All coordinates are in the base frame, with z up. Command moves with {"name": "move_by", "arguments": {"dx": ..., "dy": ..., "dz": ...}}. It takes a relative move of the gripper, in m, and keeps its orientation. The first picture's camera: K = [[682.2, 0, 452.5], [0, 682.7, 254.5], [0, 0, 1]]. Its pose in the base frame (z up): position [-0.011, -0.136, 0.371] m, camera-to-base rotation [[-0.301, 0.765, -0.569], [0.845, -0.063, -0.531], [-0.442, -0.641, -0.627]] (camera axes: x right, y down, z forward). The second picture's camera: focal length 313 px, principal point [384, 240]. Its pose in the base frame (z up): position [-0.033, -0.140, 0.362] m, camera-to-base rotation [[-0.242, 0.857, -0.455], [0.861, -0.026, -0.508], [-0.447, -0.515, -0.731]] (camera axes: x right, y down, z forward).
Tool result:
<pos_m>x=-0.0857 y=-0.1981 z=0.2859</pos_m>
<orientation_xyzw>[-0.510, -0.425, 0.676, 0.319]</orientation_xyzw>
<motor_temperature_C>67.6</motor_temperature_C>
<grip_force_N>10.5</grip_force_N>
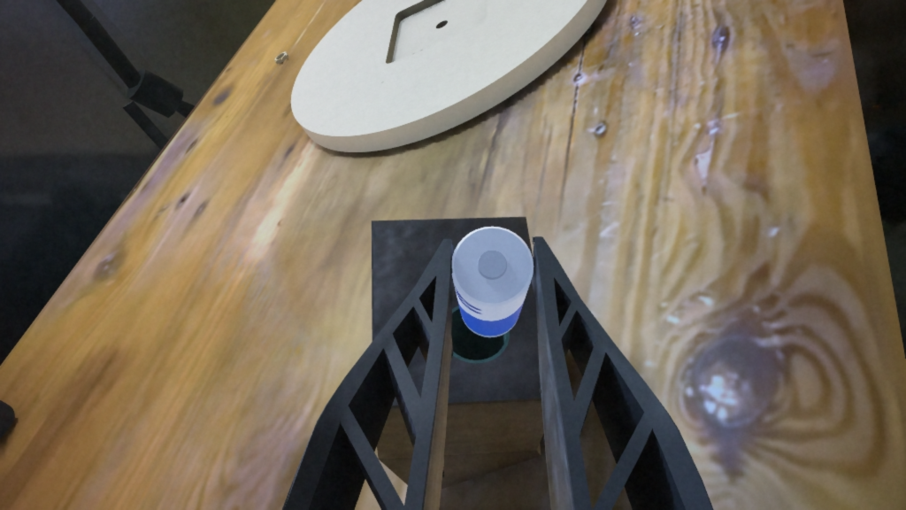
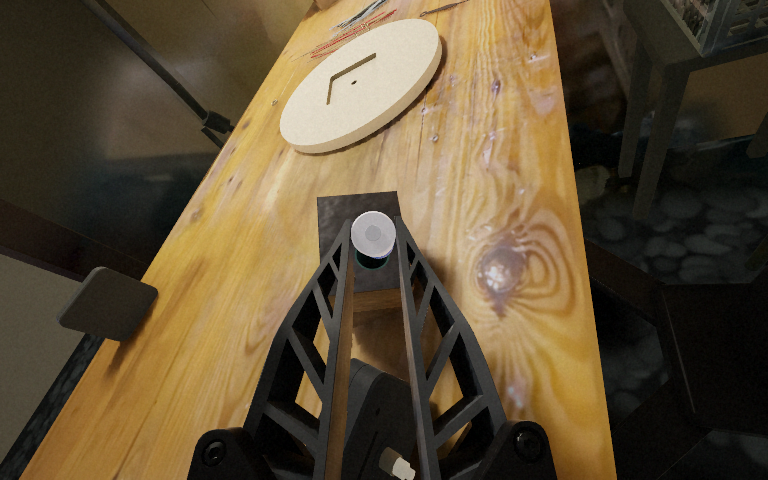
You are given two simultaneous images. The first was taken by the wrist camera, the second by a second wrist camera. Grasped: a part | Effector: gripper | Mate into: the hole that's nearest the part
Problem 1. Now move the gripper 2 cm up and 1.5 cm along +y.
{"name": "move_by", "arguments": {"dx": 0.0000, "dy": 0.0150, "dz": 0.0200}}
